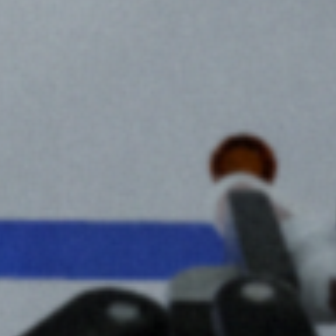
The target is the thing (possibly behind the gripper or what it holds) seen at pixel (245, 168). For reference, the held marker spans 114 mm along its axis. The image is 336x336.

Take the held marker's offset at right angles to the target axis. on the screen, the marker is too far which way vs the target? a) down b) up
a

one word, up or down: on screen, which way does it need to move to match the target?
up

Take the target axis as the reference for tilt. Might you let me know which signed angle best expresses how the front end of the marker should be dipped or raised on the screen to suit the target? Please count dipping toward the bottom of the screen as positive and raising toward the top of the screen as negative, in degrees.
+2°

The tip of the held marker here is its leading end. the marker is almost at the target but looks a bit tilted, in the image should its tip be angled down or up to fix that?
its tip should be angled down.

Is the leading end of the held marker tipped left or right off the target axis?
Left
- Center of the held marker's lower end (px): [240, 205]
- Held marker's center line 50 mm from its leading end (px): [274, 236]
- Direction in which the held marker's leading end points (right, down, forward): [0.01, -0.02, 1.00]
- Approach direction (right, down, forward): [0.06, 0.01, 1.00]

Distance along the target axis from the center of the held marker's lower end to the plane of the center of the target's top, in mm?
Can't tell exactly when looking along the axis: roughly 0 to 18 mm. A side view would settle it.
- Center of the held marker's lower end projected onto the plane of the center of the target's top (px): [238, 204]
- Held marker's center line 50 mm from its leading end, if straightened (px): [263, 229]
